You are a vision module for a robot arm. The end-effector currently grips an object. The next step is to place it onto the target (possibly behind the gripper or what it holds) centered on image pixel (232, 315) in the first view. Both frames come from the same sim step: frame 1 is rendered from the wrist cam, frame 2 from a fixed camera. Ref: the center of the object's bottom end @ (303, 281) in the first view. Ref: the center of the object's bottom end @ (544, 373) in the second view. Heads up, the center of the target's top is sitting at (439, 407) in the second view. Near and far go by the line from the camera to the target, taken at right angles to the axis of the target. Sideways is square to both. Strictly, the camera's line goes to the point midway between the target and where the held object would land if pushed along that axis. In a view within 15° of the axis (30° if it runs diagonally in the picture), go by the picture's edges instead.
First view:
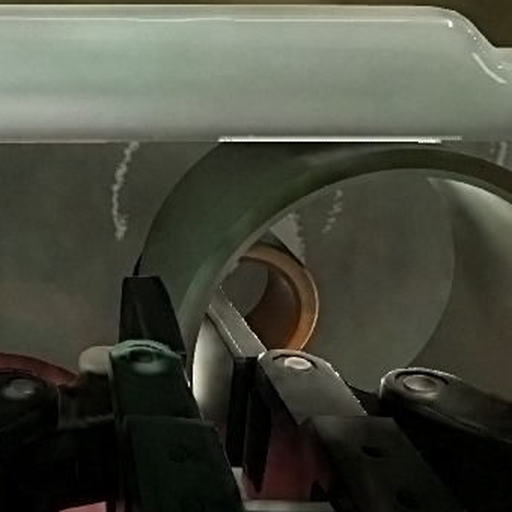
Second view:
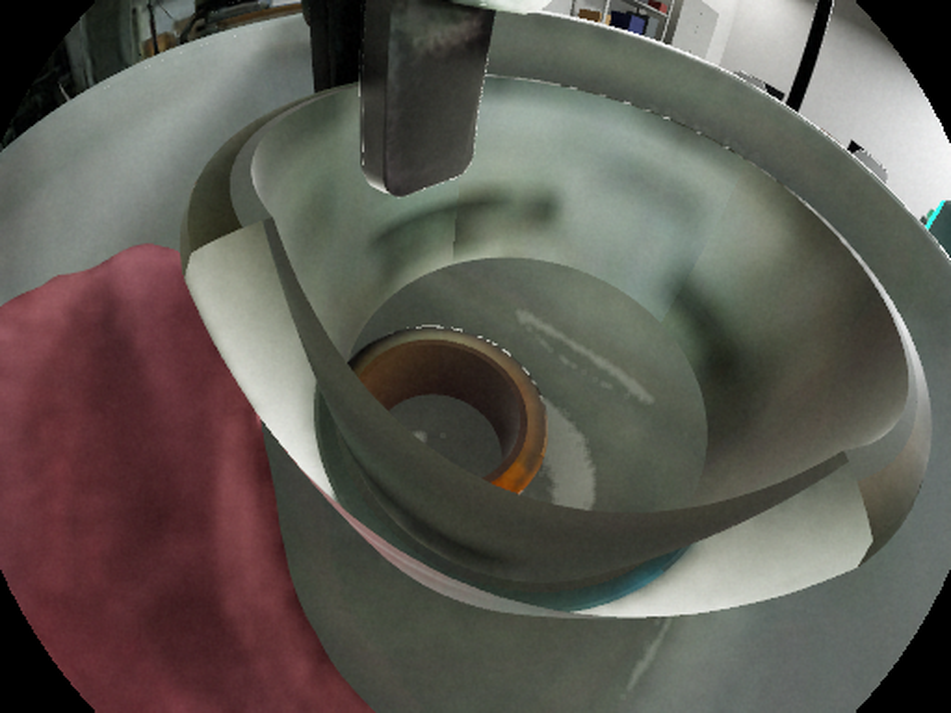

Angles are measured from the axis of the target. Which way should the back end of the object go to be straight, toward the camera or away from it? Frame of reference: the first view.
Away from the camera, by 3°.

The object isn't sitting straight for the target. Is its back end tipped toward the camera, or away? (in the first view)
Toward

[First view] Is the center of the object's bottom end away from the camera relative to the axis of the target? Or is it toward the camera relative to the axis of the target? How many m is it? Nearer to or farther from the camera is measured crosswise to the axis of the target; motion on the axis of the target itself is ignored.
Toward, 0.002 m

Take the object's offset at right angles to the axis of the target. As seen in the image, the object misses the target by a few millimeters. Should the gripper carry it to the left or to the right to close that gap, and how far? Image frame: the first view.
To the left, 20 mm

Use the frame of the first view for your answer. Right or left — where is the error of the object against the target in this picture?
Right
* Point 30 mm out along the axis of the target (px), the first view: (268, 372)
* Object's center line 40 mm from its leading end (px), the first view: (370, 353)
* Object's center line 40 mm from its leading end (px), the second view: (619, 176)
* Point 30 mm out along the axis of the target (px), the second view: (443, 305)
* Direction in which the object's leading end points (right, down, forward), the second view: [-0.10, 0.63, 0.77]
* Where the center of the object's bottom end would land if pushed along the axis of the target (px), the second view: (532, 399)
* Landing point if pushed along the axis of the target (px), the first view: (289, 266)
